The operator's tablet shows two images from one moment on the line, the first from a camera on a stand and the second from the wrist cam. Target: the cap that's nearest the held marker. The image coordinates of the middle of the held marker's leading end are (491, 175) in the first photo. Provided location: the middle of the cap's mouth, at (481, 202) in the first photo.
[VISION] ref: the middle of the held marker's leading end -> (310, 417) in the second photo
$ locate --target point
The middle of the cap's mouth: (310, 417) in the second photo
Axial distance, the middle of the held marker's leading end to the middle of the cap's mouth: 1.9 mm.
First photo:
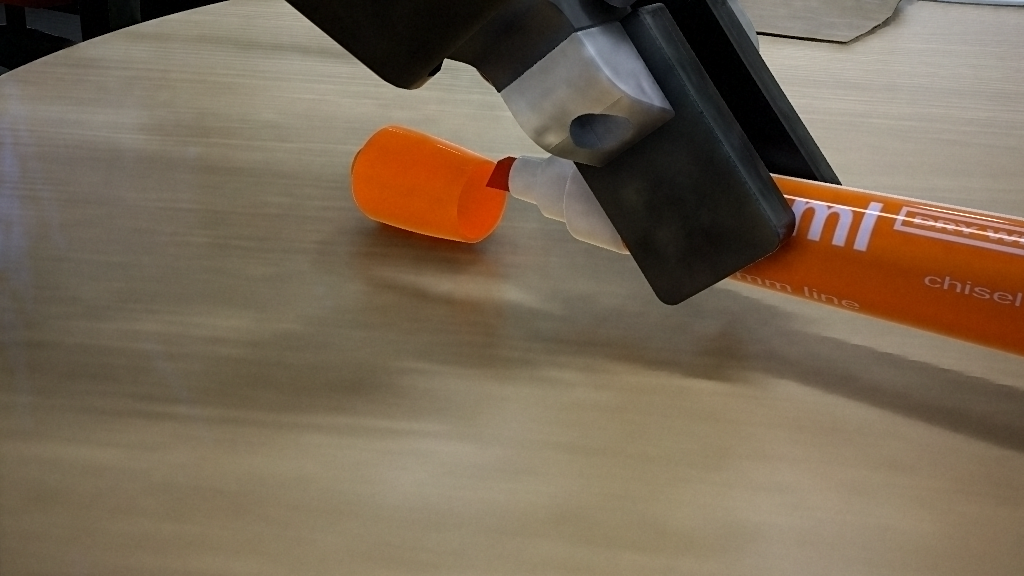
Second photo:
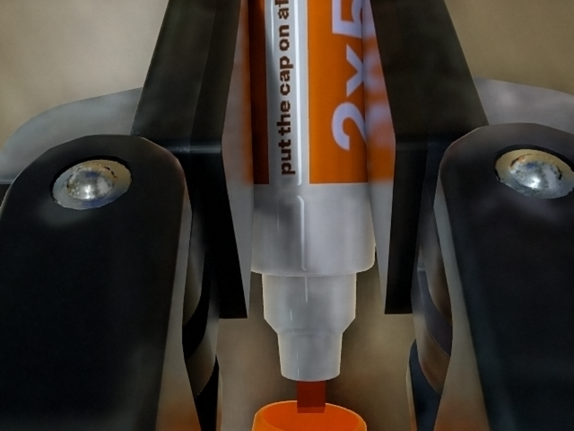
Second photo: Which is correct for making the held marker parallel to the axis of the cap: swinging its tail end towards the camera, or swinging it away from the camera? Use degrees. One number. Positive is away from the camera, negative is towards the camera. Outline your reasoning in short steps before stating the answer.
If it were straight, the held marker would be seen about 71° from end-on
It's seen about 70° from end-on
Its tail end leans 71 - 70 = 1° towards the camera, so its leading end points away from the camera
Answer: 1
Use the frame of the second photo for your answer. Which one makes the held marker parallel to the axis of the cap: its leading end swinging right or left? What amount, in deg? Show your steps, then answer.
Leading end at (310, 417)
50 mm back along its center line: (305, 13)
If it were straight, that would be at (341, 15)
The difference has a component of 35.5 px left
At about 8.21 px/mm, that's 35.5 / 8.21 = 4.3 mm
Its tail end leans asin(4.3 / 50) = 5° that way, so its leading end points right
Answer: left, 5°
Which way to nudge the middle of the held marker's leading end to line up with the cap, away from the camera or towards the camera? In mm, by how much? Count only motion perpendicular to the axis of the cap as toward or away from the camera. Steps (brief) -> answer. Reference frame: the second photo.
The second photo: leading end at (310, 417), cap at (310, 417)
The first photo: leading end at (491, 175), cap at (481, 202)
Let g be the gap along the axis, d the offset away from the second photo's camera, and s the offset to the right in the second photo
s ≈ 0.0 mm
In the second photo it looks 0.1 mm out along the axis: 0.95 g + 0.33 d = 0.1
In the first photo it looks -4.9 mm across the axis (down is positive): 0.93 d + 0.37 s = -4.9
Solving: g = 1.9 mm, d = -5.3 mm
Answer: away, 5.3 mm
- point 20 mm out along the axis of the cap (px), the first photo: (573, 230)
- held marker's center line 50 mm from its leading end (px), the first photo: (767, 237)
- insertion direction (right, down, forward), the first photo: [-0.78, -0.28, 0.56]
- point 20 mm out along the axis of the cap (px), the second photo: (321, 269)
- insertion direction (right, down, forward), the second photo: [-0.07, 1.00, 0.05]
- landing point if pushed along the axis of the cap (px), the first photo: (482, 173)
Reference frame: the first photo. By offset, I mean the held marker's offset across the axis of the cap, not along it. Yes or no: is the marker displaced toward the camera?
Yes
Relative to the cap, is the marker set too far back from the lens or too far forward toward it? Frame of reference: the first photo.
Too far forward toward the lens, 1.9 mm.
